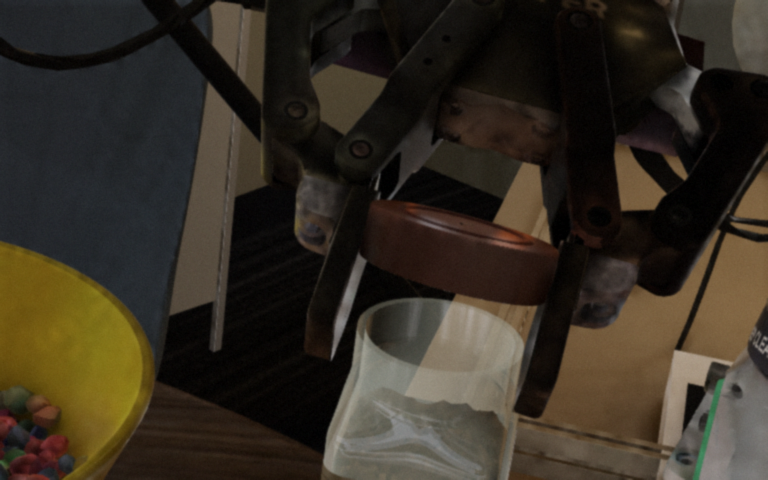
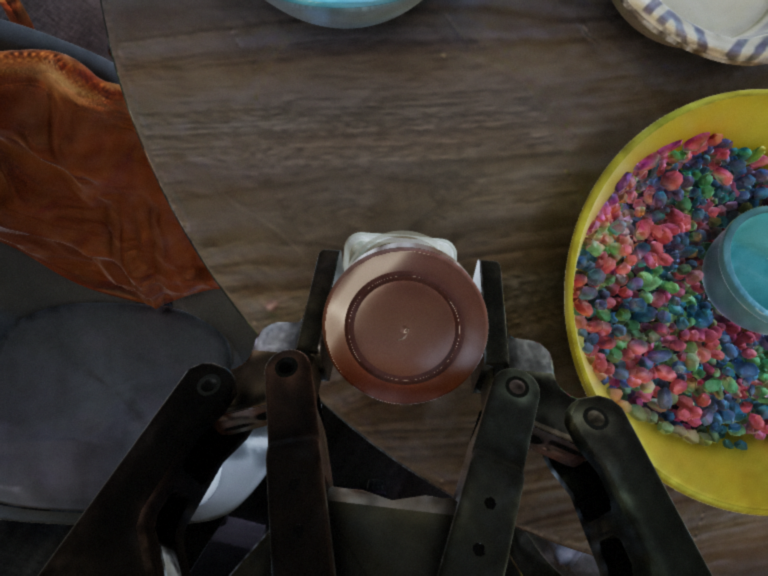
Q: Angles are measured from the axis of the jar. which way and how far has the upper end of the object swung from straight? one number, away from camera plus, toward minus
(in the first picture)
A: +15°
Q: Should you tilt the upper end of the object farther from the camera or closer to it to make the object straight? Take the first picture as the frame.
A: closer
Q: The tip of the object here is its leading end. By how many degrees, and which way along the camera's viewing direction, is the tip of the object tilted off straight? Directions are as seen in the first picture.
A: 15° toward the camera
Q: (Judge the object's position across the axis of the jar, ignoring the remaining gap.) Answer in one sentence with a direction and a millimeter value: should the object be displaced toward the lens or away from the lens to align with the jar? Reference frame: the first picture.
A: It should be displaced 7.9 mm toward the lens.
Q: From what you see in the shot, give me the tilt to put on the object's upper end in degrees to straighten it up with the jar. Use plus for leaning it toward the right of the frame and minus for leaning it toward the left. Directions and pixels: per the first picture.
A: -6°
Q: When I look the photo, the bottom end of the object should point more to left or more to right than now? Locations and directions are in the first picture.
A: right
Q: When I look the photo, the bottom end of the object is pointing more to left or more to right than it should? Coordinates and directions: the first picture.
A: left
